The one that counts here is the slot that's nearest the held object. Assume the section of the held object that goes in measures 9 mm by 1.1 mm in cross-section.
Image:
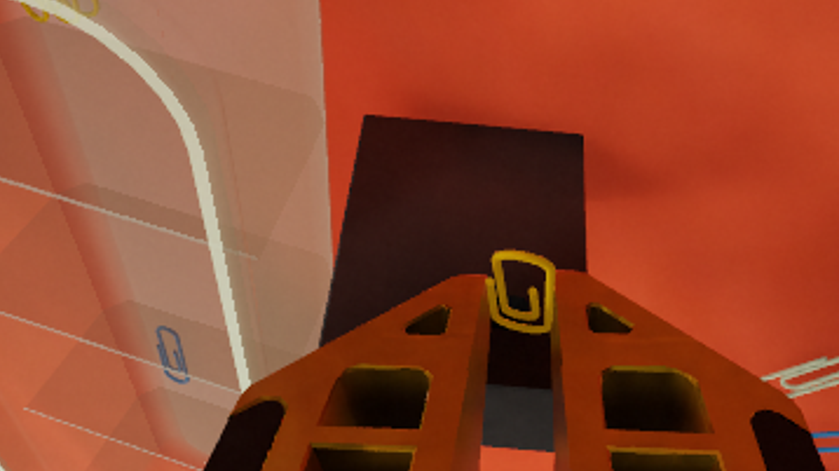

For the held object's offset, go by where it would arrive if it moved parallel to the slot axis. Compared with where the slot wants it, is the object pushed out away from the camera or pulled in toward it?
Pulled in

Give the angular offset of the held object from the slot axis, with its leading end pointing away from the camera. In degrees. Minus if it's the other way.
19

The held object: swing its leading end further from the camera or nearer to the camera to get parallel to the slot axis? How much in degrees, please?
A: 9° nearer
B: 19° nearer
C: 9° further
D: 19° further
B

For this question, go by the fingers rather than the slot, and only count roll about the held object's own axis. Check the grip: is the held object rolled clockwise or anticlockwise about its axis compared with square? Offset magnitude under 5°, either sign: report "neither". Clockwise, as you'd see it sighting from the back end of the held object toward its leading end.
Clockwise

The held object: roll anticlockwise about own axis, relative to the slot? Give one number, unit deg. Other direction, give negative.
-9

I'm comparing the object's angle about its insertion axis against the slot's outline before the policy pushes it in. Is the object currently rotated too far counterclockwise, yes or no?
No.

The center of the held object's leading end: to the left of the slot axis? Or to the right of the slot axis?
Right

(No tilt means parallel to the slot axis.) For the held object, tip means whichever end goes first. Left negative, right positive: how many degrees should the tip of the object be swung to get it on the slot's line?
-5°
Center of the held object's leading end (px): x=522, y=328
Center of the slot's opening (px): x=483, y=310
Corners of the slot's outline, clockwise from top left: x=440, y=289, x=529, y=297, x=528, y=331, x=436, y=323
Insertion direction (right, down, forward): [-0.06, 0.65, 0.75]
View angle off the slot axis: 34°
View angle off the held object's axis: 14°
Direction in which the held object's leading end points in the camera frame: [0.08, 0.39, 0.92]

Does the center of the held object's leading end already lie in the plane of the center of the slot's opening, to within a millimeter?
No
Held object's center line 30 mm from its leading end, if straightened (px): x=549, y=199
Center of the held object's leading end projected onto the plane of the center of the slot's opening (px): x=517, y=348
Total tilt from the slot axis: 20°
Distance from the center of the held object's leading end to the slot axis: 8 mm
